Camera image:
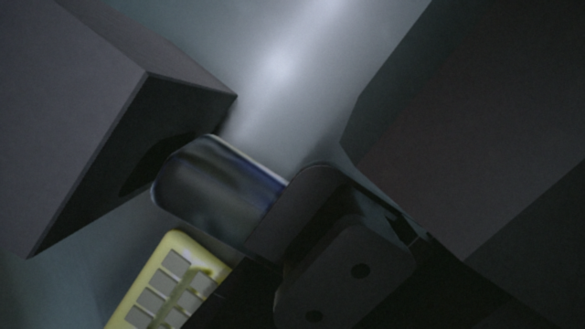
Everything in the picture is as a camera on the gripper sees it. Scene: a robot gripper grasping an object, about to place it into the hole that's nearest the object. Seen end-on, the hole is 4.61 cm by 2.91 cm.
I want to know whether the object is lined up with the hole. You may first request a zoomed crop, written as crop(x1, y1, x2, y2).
crop(100, 30, 350, 280)
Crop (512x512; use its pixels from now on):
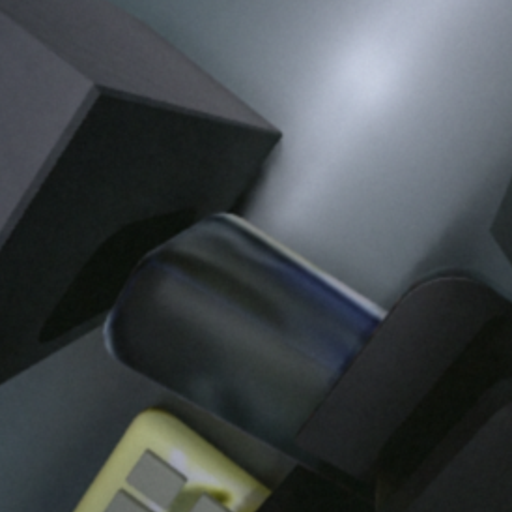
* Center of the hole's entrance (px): (130, 266)
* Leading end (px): (158, 264)
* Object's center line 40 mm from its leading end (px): (309, 355)
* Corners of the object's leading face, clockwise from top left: (135, 253), (210, 208), (175, 271), (90, 336)
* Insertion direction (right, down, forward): [-0.78, -0.60, -0.16]
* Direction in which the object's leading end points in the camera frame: [-0.82, -0.54, -0.18]
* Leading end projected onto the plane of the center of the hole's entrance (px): (144, 254)
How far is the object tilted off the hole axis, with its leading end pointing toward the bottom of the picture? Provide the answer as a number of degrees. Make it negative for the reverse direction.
4.5
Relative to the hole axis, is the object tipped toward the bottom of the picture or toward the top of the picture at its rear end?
Up
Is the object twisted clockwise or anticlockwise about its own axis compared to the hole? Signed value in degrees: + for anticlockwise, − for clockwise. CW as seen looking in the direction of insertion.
7.0
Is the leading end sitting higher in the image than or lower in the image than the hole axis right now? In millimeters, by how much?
Higher, 3.8 mm
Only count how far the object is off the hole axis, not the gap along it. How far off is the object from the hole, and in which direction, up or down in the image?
3.8 mm up
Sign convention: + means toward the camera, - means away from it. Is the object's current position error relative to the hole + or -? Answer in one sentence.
The error is -.
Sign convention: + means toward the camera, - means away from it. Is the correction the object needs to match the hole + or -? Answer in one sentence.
The correction is +.
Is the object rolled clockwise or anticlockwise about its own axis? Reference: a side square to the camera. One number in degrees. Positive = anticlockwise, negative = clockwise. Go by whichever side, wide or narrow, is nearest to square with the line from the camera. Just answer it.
30.2
